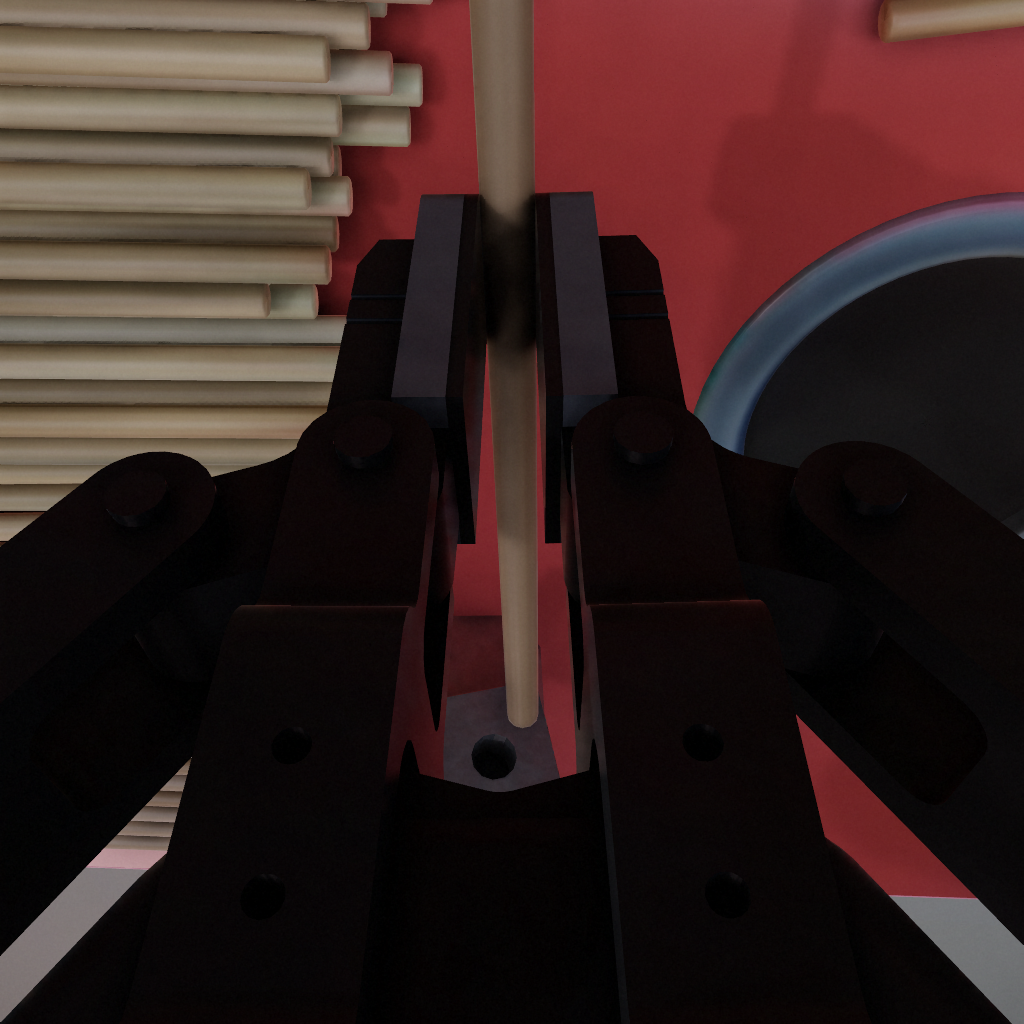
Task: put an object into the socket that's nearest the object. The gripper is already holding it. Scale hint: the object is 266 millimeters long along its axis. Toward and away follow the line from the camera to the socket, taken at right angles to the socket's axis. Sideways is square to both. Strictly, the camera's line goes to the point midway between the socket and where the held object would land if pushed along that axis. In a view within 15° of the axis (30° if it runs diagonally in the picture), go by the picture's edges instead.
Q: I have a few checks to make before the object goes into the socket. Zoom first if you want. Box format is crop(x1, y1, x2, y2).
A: crop(440, 640, 620, 820)
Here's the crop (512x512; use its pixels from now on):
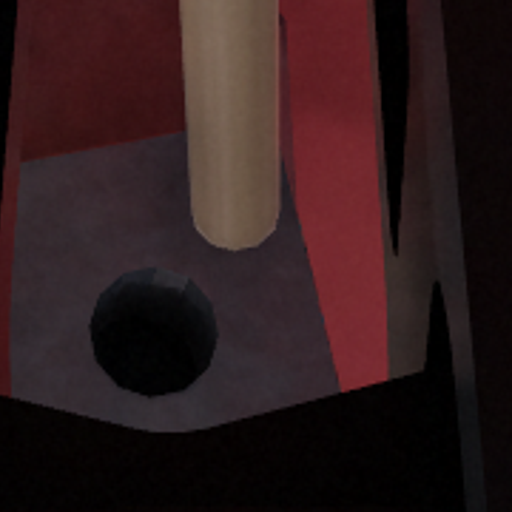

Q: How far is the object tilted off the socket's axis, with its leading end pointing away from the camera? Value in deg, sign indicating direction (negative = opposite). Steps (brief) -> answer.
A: Leading end at (235, 213)
20 mm back along its center line: (231, 75)
If it were straight, that would be at (267, 135)
The difference has a component of 45.4 px farther from the camera
At about 13.62 px/mm, that's 45.4 / 13.62 = 3.3 mm
Its back end leans asin(3.3 / 20) = 9° that way, so its leading end points closer to the camera
Final answer: -9

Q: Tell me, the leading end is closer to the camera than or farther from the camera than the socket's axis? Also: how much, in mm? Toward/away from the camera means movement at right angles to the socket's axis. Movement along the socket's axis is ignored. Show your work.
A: Leading end at (235, 213), socket at (153, 331)
Gap along the axis ≈ 8.7 mm
Pushed straight in, it lands at (223, 243)
Its miss has a component of 107.7 px farther from the camera
Scale that way ≈ 12.6 px/mm
Offset = 107.7 / 12.6 = 8.5 mm
Final answer: 8.5 mm farther

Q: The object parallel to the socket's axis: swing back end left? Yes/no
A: No

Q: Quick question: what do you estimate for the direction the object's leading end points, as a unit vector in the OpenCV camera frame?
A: [0.02, 0.65, 0.76]

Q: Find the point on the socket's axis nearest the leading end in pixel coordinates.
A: (163, 304)
